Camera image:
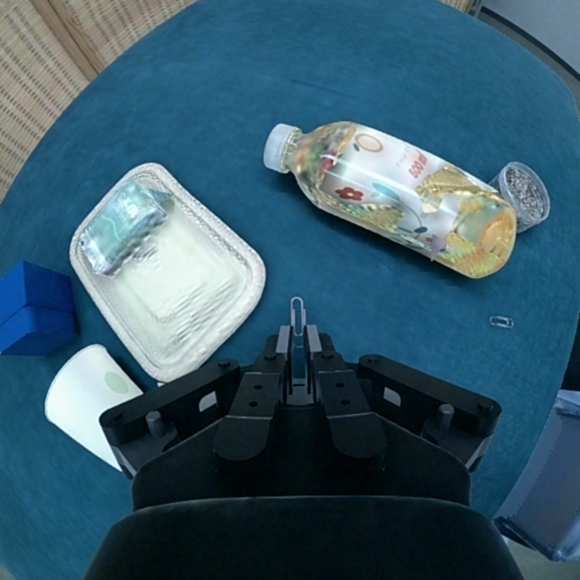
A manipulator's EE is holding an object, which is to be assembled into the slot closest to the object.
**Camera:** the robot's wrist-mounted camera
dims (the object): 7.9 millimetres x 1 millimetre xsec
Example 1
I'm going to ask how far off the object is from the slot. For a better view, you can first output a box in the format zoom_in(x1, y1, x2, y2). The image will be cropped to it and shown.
zoom_in(220, 270, 360, 410)
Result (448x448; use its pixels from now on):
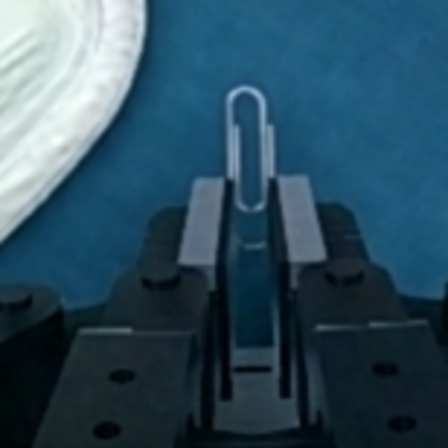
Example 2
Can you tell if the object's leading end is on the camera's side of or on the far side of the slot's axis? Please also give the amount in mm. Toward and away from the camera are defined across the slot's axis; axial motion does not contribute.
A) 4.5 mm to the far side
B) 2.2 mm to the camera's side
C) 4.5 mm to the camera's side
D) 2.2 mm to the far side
A
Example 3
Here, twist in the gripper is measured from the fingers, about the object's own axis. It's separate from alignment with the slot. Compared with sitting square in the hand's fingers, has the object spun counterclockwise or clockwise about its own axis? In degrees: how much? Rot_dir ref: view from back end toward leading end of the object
Unclear from this view: somewhere between 22 degrees clockwise and 8 degrees counterclockwise. A closer look or another angle would help.
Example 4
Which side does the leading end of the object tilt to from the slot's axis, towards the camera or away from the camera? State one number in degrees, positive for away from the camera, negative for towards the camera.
-12
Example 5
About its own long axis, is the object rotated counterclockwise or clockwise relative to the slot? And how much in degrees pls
Unclear from this view: somewhere between 15 degrees clockwise and 15 degrees counterclockwise. A closer look or another angle would help.
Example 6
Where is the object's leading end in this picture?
[252, 250]
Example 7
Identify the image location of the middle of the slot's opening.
[246, 369]
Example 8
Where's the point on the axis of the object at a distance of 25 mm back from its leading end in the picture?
[248, 107]
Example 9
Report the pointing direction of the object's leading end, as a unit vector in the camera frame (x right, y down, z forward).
[0.03, 1.00, -0.02]
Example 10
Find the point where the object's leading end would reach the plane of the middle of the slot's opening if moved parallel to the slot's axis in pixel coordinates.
[254, 357]
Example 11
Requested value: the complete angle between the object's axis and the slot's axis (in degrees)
12 degrees
